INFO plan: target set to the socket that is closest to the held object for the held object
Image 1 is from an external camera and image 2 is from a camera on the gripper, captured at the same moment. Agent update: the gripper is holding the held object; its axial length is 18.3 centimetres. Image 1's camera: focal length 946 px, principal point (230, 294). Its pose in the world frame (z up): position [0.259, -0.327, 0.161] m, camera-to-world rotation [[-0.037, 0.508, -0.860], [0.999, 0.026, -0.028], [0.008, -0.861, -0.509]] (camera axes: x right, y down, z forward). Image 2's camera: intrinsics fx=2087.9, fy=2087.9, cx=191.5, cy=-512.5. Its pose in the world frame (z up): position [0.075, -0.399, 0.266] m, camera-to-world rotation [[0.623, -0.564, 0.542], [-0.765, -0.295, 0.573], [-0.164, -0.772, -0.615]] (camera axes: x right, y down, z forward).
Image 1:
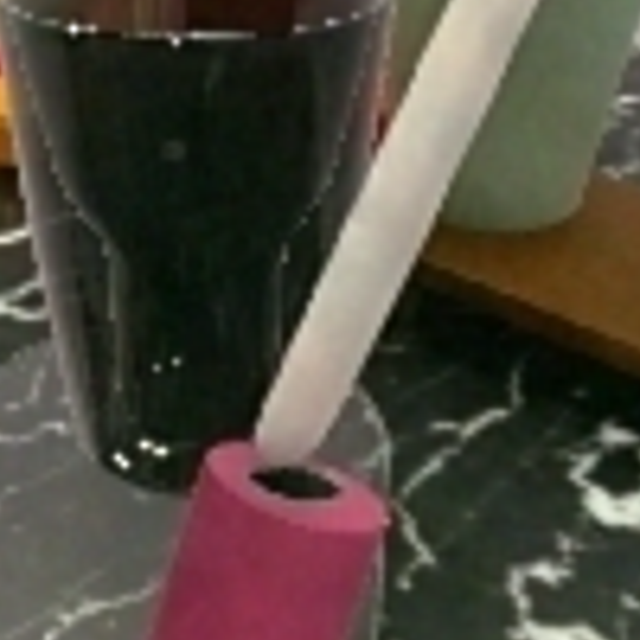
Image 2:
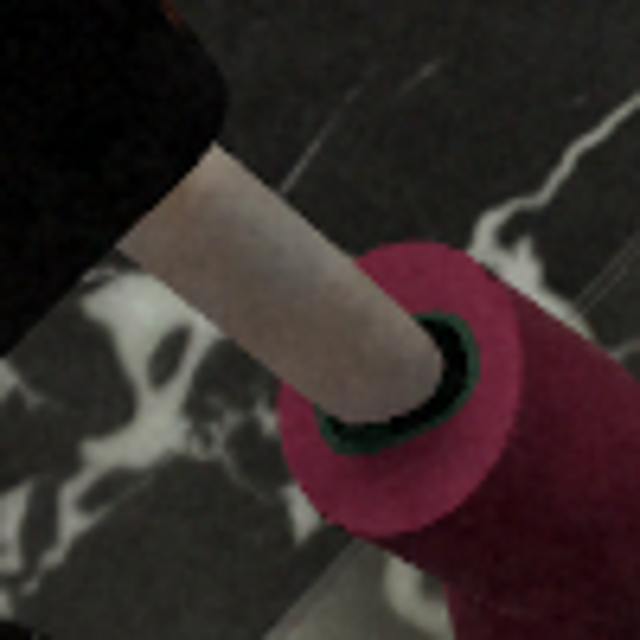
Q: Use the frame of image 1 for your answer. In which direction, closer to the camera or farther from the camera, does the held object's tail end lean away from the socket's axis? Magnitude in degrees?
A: Closer, 5°
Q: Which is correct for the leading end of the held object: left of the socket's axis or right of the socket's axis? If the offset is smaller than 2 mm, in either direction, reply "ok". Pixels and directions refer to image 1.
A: Left
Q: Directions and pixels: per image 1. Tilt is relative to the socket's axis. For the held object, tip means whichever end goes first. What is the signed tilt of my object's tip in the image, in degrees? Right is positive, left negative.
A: -7°
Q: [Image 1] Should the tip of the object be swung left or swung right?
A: It should be swung right.
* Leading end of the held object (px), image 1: (276, 460)
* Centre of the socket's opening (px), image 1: (297, 483)
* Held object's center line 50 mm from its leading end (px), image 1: (421, 153)
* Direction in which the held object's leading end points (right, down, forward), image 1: [-0.38, 0.89, 0.25]
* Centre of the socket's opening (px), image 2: (395, 382)
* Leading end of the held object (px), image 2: (407, 399)
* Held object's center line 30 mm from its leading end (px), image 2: (233, 251)
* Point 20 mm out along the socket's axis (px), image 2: (286, 315)
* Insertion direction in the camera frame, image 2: [0.58, 0.57, 0.59]
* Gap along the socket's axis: 2.3 mm
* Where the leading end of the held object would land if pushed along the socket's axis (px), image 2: (419, 407)
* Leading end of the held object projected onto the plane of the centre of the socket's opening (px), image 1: (272, 474)
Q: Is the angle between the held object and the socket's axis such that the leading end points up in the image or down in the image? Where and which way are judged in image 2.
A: Down
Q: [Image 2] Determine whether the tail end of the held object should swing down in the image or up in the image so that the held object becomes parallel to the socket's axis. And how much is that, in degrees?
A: Down, 6°
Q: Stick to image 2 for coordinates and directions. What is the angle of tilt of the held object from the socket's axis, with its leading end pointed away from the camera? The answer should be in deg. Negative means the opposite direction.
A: -6
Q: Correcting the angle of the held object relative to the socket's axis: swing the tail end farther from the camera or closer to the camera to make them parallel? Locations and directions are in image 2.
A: Closer
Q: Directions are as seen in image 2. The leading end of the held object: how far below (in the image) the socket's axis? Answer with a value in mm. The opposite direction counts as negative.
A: 0.8
